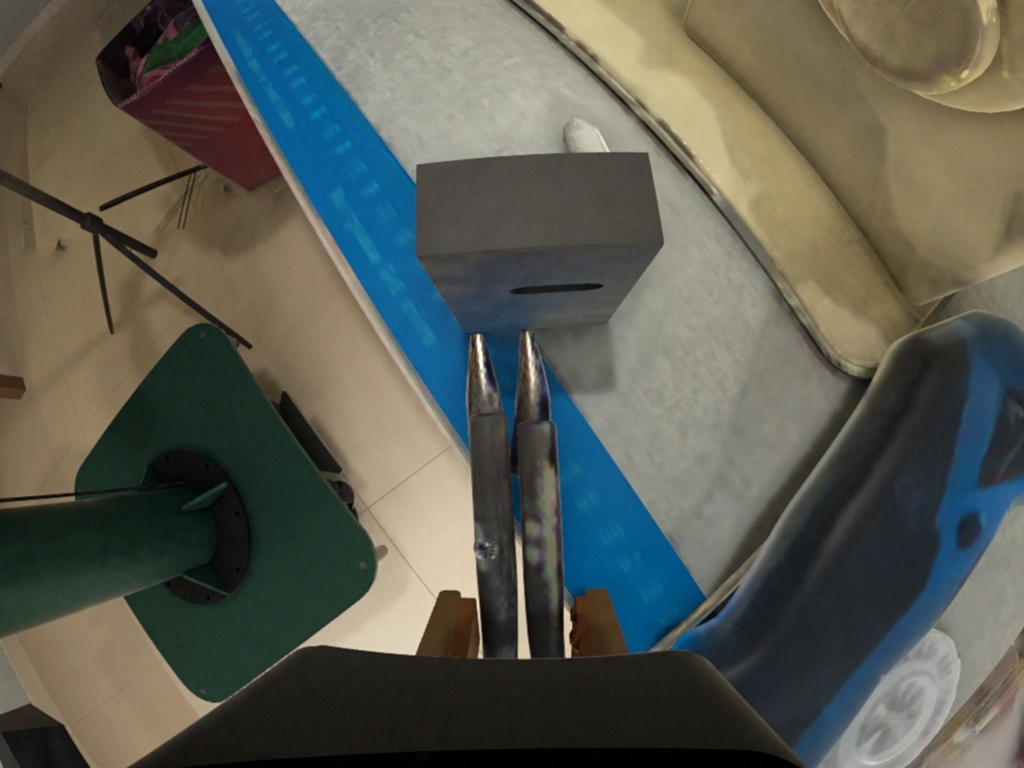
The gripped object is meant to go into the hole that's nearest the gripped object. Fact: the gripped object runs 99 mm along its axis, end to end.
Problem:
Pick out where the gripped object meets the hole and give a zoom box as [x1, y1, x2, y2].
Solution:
[290, 150, 740, 600]
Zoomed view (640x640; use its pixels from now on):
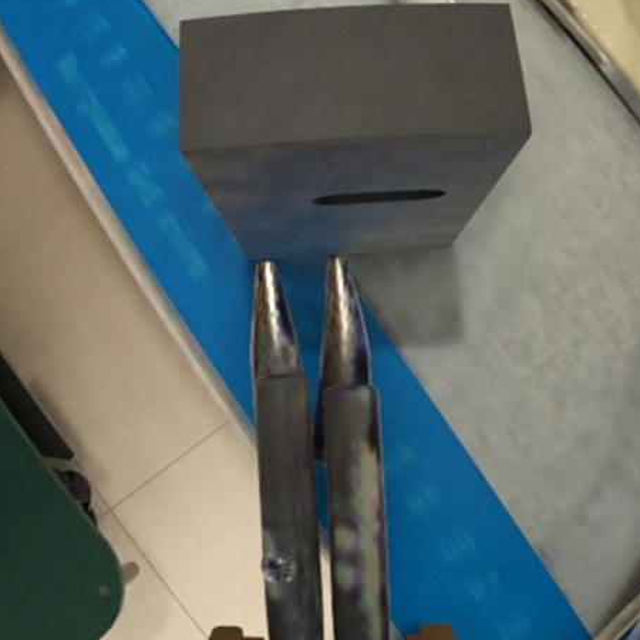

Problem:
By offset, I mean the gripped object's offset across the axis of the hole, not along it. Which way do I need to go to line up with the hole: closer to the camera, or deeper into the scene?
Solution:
Closer to the camera.

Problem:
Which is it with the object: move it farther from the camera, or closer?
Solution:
Move it closer to the camera, 4 mm.

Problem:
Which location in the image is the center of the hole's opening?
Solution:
(379, 197)

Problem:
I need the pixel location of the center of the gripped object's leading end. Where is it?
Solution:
(301, 258)

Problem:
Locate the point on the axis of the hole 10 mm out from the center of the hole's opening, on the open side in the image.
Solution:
(385, 269)

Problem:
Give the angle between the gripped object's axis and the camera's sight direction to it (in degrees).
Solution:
79

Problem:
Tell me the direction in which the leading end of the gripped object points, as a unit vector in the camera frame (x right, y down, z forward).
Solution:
[-0.06, -0.99, 0.09]

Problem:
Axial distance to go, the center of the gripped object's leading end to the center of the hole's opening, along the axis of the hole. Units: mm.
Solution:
7 mm

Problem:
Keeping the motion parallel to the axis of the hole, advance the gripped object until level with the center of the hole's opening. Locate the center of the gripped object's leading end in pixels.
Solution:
(298, 211)

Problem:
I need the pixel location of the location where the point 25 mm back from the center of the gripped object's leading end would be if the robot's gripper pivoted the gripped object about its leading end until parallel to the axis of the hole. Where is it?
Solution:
(312, 439)

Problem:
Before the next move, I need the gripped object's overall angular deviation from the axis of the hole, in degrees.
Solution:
0
